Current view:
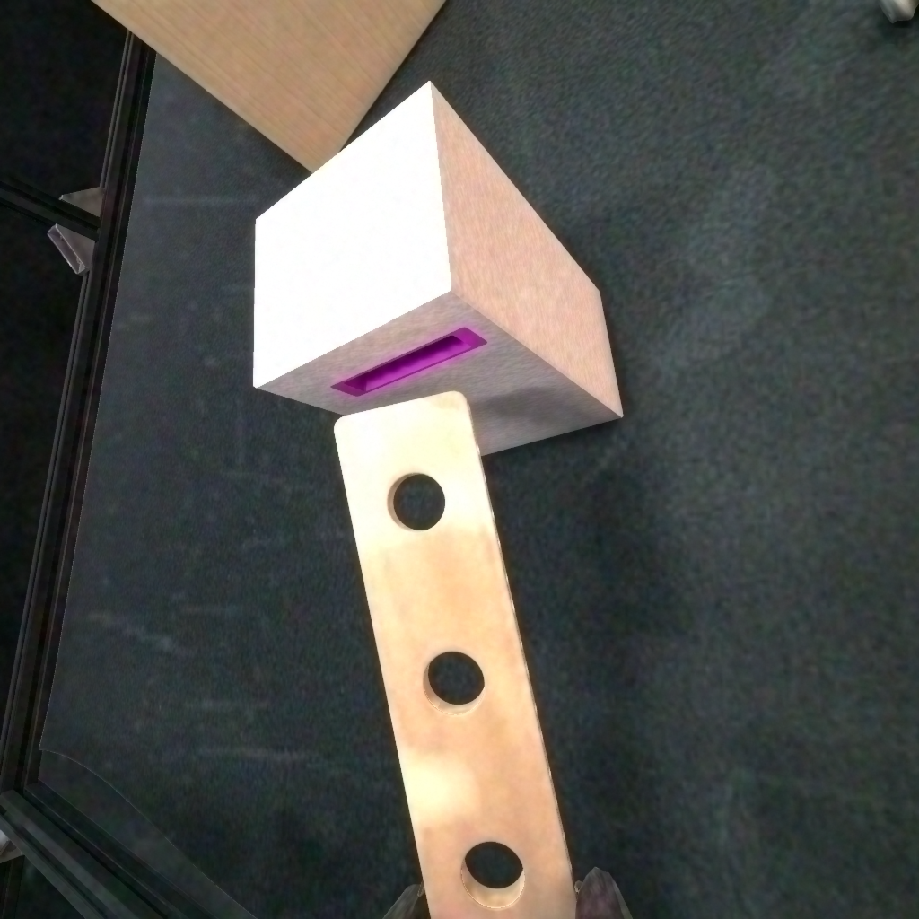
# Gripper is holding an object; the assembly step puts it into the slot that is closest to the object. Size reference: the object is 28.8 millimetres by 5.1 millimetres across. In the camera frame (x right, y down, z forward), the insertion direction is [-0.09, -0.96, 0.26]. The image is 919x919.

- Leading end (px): (399, 405)
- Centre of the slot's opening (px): (404, 366)
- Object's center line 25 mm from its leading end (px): (423, 520)
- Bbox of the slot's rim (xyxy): [342, 334, 472, 391]
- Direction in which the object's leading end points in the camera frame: [-0.21, -0.97, 0.09]
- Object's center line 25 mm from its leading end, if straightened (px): (406, 521)
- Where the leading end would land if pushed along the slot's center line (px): (396, 366)

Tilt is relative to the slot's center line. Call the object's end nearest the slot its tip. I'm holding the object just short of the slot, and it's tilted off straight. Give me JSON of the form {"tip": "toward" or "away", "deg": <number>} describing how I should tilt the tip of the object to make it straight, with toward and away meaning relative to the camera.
{"tip": "away", "deg": 9}

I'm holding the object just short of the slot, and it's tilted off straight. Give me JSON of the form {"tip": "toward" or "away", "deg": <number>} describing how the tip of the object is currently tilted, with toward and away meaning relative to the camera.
{"tip": "toward", "deg": 9}

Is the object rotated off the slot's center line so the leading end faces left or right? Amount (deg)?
8° left

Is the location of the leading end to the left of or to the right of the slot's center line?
Left

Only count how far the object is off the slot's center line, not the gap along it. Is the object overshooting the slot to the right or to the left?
left

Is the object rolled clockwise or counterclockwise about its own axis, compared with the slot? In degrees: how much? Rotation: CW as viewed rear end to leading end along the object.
26° clockwise
